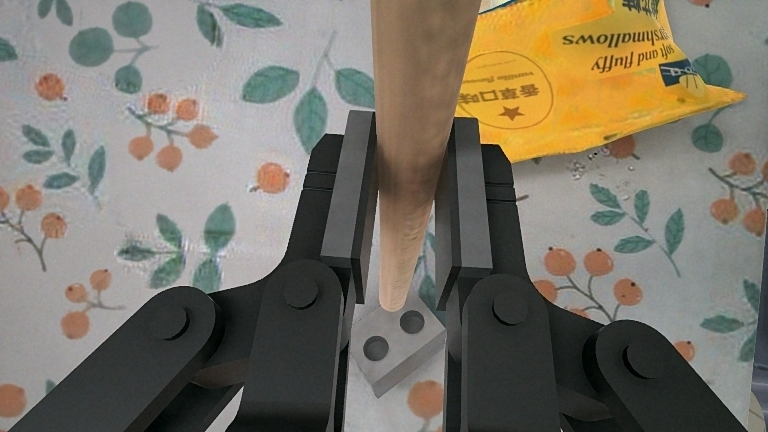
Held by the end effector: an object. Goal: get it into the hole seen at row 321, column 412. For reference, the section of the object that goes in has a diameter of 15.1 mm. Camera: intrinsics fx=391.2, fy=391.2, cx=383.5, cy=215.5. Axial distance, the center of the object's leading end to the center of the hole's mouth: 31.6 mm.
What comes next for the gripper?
Tilt the object's rear end 4° to the left and 13° further from the camera, pivoting on its leading end. Move the object 9.9 mm to the right and 2.4 mm nearer to the camera. Then push it straight in.
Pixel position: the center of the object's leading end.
[392, 298]
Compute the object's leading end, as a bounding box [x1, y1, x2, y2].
[379, 285, 405, 312]
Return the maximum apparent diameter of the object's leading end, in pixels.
26
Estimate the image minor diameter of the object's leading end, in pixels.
26
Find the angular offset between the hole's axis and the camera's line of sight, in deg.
22
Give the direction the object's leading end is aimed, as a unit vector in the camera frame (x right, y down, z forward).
[0.00, 0.41, 0.91]
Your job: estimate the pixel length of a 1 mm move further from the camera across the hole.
1.5
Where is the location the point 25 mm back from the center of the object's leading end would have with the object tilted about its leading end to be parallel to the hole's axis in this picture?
[388, 277]
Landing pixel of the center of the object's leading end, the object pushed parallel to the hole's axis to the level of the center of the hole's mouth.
[396, 320]
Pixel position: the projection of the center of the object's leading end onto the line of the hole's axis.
[410, 300]
